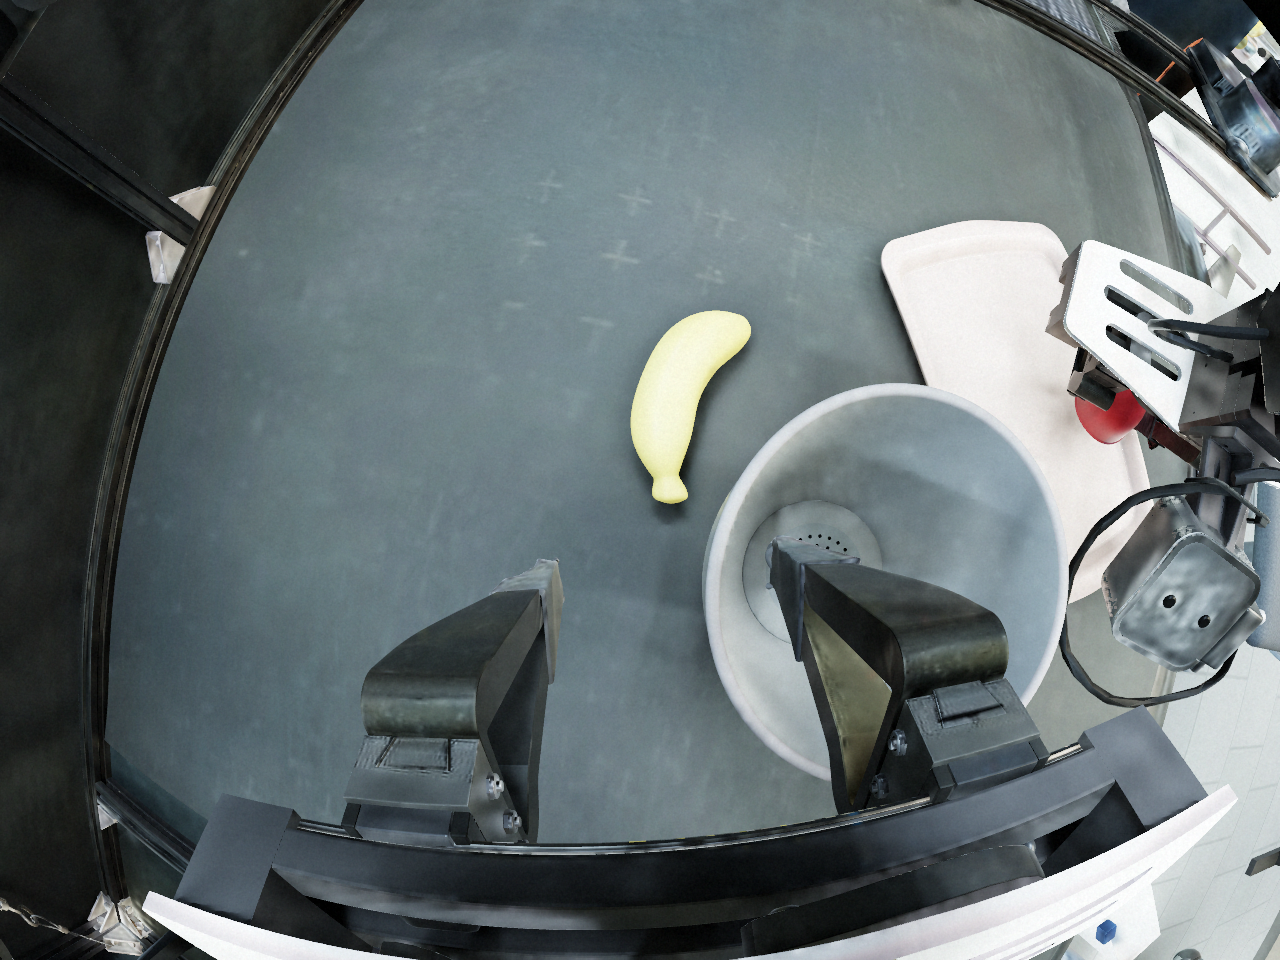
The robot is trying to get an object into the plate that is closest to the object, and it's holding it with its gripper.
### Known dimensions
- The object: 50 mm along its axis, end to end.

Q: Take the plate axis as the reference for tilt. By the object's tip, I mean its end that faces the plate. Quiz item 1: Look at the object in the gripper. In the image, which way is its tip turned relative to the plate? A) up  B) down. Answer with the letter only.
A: B
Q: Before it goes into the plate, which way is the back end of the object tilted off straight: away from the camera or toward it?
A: The back end is tilted 10.6° toward the camera.
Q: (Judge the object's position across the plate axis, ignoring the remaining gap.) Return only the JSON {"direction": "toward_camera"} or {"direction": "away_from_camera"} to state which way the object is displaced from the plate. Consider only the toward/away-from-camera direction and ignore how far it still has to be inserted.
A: {"direction": "away_from_camera"}
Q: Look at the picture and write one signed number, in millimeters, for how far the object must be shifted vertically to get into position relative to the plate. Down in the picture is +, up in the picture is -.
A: -16.7 mm
